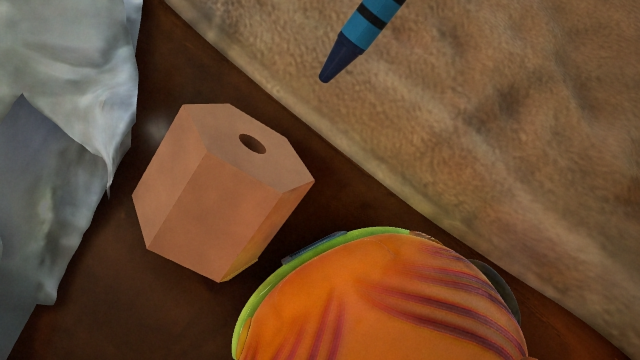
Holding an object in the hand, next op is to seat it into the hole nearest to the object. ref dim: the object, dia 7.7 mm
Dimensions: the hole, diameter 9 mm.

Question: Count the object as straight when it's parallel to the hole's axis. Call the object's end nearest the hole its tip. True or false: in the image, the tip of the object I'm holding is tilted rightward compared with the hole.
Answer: False
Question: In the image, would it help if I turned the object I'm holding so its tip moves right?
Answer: Yes
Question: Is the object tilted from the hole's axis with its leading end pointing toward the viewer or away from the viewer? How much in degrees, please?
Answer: 4° away
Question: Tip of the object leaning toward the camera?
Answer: No
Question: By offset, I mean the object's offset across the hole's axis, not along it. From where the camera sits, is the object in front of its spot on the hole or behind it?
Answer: in front
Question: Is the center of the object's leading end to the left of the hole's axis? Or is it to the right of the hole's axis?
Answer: right
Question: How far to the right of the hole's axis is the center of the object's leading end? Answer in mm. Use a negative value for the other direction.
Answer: 6
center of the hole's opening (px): (252, 143)
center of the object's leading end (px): (321, 81)
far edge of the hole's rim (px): (256, 139)
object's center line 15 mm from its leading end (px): (360, 30)
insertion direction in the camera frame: [-0.56, 0.74, 0.37]
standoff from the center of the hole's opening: 28 mm
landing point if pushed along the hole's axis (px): (263, 166)
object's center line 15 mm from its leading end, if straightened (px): (358, 27)
